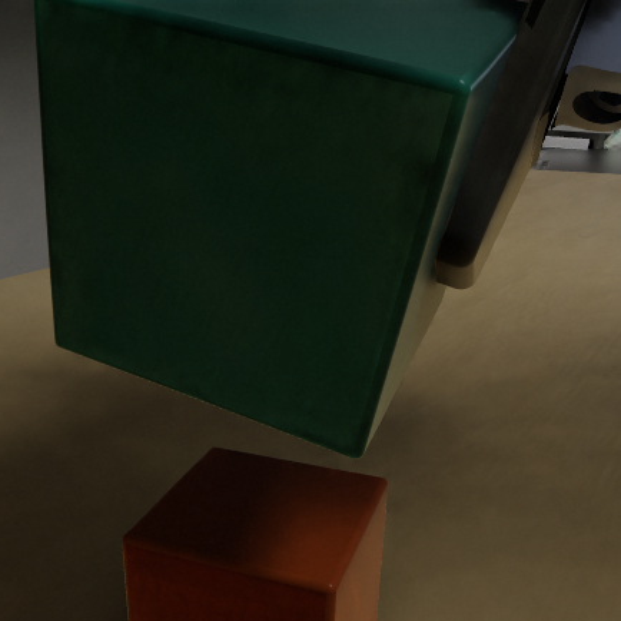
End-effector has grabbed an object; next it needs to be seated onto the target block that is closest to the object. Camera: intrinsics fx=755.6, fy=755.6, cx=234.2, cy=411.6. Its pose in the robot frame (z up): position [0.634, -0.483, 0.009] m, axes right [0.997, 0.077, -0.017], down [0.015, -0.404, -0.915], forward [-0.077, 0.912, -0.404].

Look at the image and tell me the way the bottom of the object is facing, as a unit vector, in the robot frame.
[-0.13, 0.26, -0.96]
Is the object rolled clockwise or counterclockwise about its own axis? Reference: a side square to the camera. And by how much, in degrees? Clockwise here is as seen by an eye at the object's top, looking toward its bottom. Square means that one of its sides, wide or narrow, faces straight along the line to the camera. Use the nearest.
clockwise, 20°
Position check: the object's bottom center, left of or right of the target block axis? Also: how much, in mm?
right, 0.1 mm
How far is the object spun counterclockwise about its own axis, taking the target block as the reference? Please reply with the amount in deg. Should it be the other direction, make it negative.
-1
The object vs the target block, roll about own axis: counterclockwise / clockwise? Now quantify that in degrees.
clockwise, 1°
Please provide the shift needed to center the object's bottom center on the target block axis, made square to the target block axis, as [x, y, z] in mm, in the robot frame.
[-0.1, -0.5, 0.0]
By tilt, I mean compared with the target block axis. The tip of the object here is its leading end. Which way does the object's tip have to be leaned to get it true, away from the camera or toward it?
Toward
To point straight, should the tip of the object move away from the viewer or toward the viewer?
toward
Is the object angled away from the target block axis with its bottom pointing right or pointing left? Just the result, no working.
left
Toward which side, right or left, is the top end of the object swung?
right
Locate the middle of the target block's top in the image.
x=262, y=504
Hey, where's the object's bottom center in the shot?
x=262, y=325
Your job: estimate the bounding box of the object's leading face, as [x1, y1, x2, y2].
[50, 231, 442, 465]
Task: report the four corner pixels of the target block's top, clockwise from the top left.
x=115, y=536, x=211, y=443, x=392, y=475, x=335, y=589
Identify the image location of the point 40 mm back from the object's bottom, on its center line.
x=297, y=77
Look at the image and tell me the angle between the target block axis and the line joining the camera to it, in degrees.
59°
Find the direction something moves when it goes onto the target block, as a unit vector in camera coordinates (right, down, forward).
[0.02, 0.91, 0.40]
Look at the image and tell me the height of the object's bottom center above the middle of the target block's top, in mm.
34.5 mm
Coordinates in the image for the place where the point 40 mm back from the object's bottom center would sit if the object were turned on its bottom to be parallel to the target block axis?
x=262, y=64
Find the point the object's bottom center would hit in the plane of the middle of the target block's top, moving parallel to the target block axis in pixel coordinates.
x=263, y=502
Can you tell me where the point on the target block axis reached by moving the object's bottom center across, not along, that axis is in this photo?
x=262, y=326
